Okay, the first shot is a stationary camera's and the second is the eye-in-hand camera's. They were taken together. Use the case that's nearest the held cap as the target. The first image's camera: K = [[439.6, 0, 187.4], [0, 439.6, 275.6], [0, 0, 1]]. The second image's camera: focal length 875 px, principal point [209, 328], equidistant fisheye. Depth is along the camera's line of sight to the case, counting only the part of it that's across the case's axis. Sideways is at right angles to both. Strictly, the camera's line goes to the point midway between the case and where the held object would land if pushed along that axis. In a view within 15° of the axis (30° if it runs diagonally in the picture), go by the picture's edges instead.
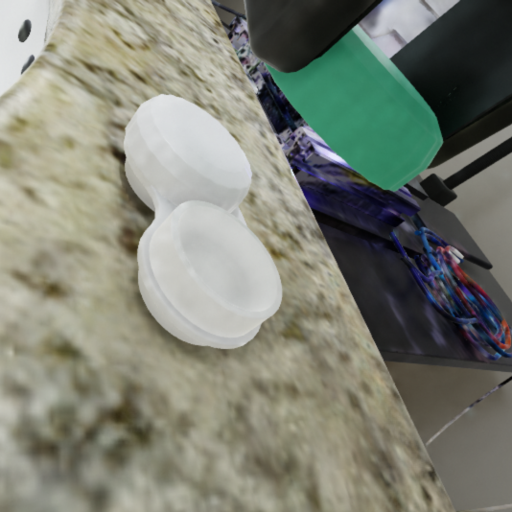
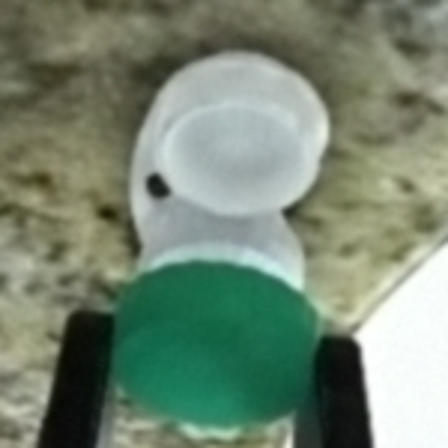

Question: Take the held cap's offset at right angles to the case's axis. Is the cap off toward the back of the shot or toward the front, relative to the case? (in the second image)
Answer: Toward the back

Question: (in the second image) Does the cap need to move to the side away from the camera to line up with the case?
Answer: No

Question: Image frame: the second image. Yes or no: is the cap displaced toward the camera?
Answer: No
